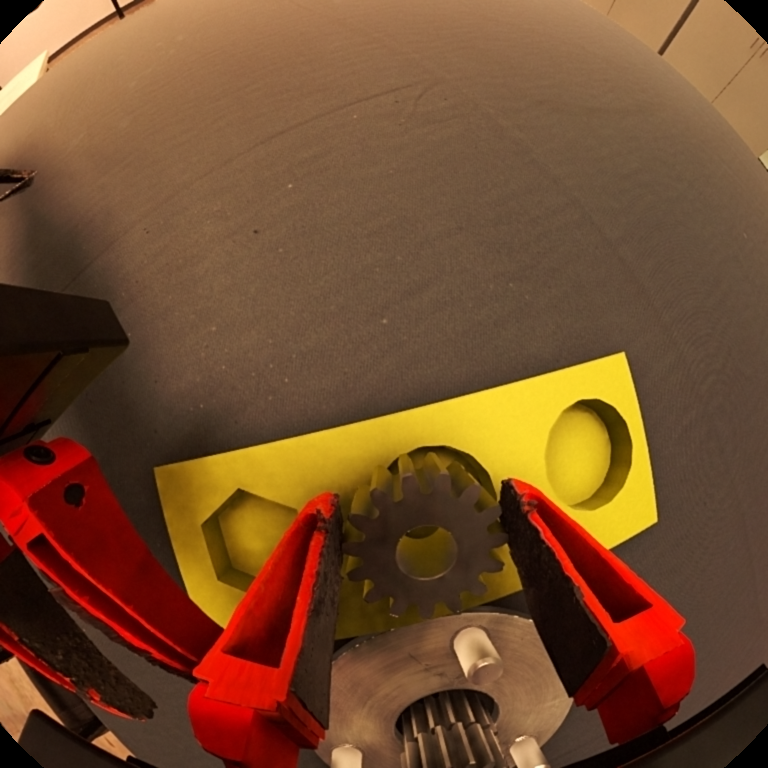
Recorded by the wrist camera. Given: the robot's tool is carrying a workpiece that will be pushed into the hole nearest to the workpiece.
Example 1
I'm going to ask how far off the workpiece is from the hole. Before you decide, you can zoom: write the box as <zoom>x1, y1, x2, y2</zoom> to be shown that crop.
<zoom>330, 340, 620, 630</zoom>
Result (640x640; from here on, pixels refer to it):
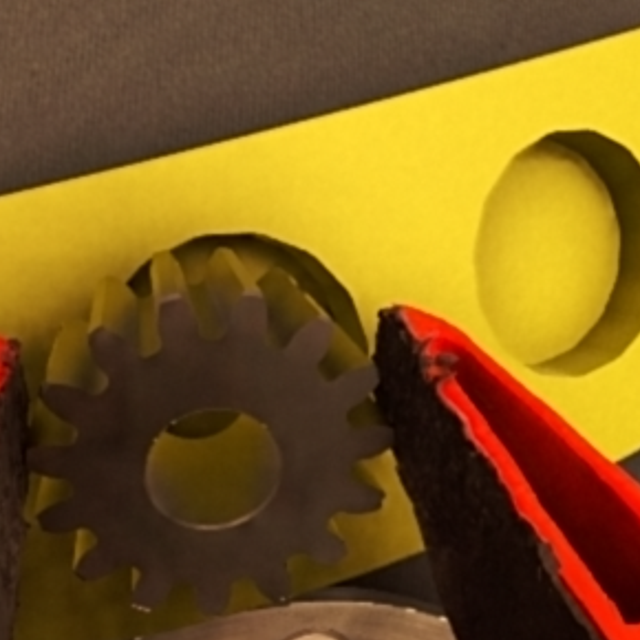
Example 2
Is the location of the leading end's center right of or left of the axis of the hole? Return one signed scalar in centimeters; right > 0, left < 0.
-0.65
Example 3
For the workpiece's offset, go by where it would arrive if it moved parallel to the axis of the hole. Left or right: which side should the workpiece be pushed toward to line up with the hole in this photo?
right
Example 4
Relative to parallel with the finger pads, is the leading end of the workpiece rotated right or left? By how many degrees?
0°
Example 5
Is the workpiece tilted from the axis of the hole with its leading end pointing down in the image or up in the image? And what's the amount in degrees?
up, 8°
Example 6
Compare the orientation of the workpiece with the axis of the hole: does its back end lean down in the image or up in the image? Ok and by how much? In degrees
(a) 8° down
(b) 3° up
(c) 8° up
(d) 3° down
a
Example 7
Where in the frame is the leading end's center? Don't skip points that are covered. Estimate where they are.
(195, 390)
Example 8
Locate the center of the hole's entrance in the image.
(233, 373)
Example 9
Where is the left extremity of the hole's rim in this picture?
(88, 376)
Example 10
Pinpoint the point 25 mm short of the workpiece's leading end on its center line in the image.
(213, 468)
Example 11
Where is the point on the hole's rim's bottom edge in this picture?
(230, 506)
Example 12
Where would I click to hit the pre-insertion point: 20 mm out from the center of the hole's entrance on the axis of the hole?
(260, 403)
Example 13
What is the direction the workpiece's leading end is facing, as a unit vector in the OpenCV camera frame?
[0.01, 0.01, 1.00]
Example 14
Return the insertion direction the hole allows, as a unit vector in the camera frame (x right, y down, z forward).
[-0.03, 0.16, 0.99]
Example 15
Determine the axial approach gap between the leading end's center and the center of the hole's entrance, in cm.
0.61 cm
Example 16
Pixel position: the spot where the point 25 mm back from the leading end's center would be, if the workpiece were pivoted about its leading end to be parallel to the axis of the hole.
(224, 438)
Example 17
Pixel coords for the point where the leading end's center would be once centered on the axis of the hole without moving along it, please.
(240, 381)
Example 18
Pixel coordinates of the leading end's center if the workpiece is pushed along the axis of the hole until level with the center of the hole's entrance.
(190, 382)
